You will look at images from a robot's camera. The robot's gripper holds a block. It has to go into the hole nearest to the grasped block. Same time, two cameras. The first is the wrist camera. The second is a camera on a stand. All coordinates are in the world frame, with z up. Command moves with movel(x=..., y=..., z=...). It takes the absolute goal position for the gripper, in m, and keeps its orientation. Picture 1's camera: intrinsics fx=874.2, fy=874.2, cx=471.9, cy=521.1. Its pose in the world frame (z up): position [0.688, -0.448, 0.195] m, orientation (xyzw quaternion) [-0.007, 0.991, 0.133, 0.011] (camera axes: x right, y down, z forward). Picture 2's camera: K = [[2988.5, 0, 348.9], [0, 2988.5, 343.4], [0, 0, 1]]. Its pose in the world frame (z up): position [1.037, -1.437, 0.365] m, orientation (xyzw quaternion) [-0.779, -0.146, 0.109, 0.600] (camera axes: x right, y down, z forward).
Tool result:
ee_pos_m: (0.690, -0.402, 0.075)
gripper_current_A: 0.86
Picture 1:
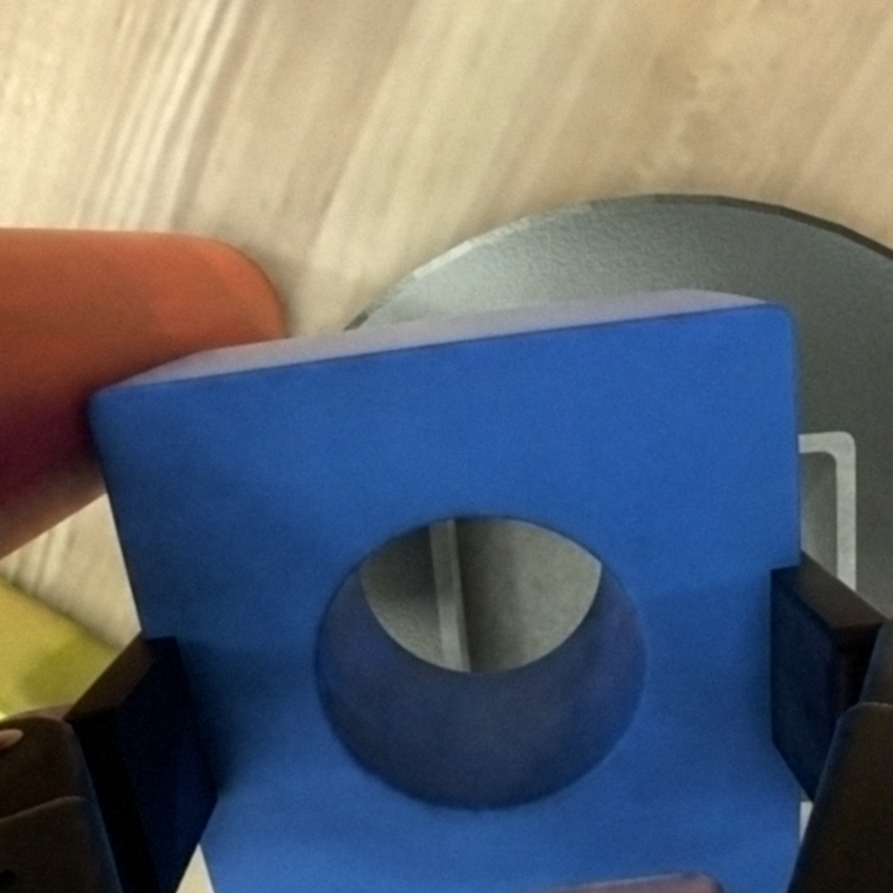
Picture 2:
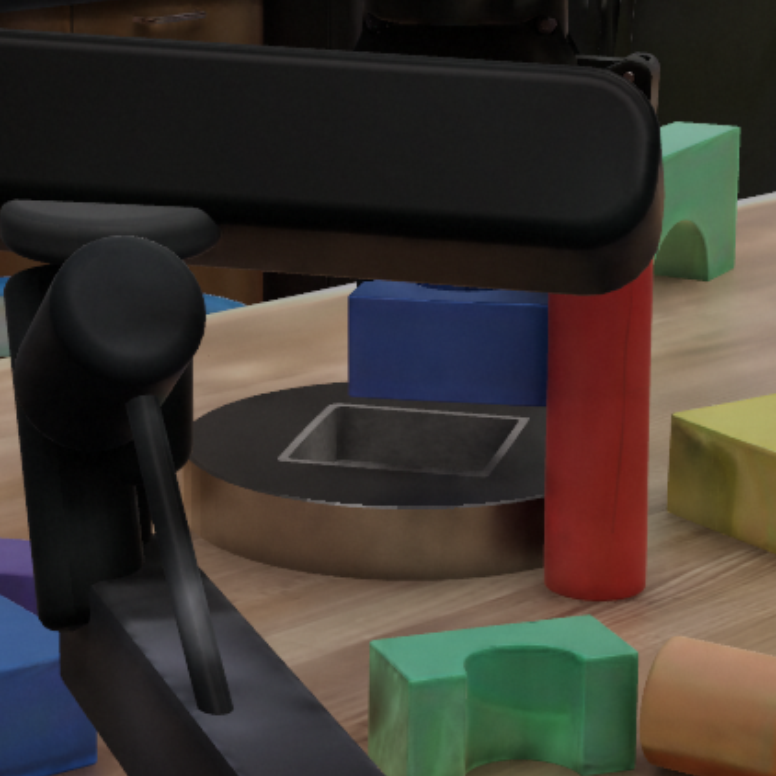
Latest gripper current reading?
0.86 A
